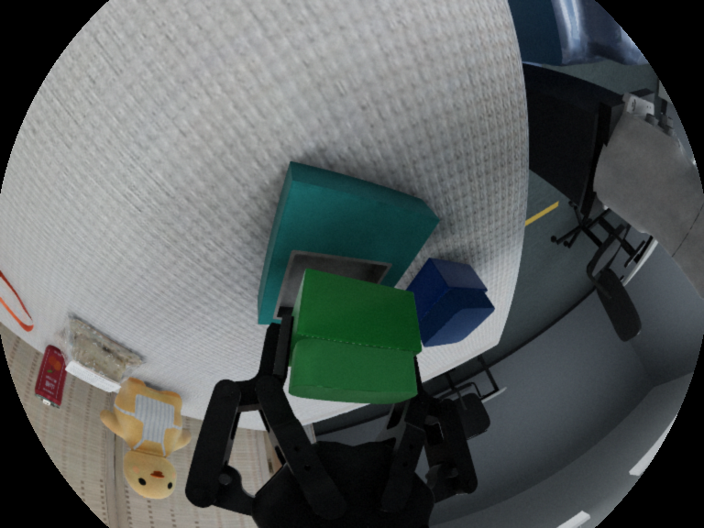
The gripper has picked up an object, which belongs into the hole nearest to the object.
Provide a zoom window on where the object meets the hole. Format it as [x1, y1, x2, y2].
[170, 180, 450, 460]
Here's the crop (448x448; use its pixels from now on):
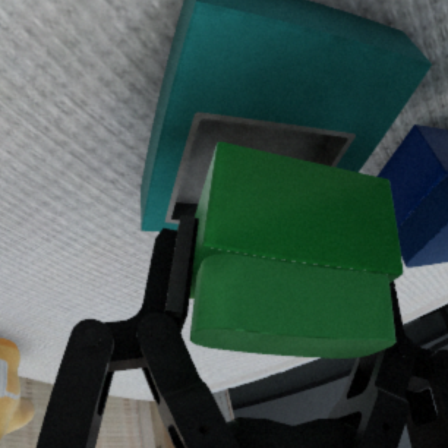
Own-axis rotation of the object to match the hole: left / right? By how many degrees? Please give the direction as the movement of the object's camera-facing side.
Right, 3.5°
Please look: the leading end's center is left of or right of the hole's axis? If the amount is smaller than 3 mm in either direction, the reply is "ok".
Right
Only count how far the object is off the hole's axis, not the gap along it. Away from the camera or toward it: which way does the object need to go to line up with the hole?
away
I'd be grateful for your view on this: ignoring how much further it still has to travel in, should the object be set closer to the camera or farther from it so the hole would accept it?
farther
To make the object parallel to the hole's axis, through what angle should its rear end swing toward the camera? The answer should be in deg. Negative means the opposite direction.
0.8
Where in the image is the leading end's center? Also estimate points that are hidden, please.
(280, 208)
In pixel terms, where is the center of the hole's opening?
(254, 181)
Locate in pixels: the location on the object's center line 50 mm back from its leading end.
(278, 333)
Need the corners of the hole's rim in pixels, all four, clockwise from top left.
(200, 117), (349, 137), (292, 224), (170, 219)
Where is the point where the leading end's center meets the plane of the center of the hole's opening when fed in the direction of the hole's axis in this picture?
(269, 167)
